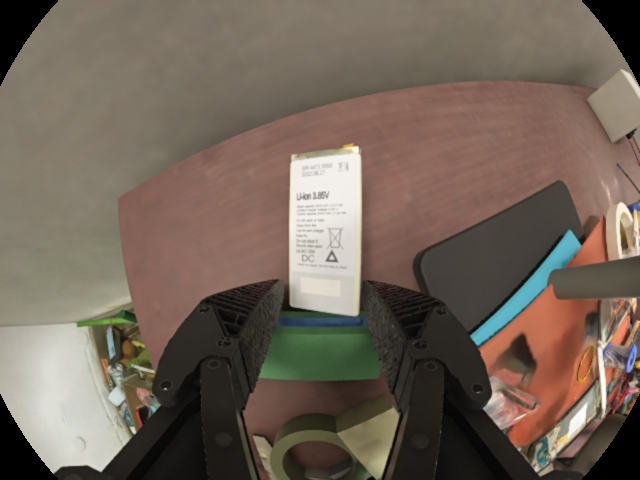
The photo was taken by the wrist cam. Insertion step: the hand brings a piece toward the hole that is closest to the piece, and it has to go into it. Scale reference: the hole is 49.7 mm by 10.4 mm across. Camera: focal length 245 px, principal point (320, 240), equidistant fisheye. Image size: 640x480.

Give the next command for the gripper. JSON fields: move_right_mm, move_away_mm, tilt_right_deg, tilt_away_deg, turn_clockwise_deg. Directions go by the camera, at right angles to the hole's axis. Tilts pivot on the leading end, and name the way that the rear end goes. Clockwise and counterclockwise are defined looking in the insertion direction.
{"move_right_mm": -0.5, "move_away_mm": 0.4, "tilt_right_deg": -1, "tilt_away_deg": -9, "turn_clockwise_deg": -24}
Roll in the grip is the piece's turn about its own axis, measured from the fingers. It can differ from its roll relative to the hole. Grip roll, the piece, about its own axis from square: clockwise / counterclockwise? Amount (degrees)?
clockwise, 23.9°
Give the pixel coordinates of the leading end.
(322, 311)
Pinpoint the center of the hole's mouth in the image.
(321, 322)
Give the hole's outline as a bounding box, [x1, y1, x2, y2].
[279, 317, 364, 325]
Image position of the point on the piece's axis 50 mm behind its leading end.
(323, 225)
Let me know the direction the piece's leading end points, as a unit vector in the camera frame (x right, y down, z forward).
[-0.01, 1.00, 0.04]
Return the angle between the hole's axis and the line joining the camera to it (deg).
59.4°
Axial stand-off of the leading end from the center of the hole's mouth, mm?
7.7 mm
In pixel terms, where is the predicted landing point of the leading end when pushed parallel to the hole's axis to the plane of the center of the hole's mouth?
(322, 322)
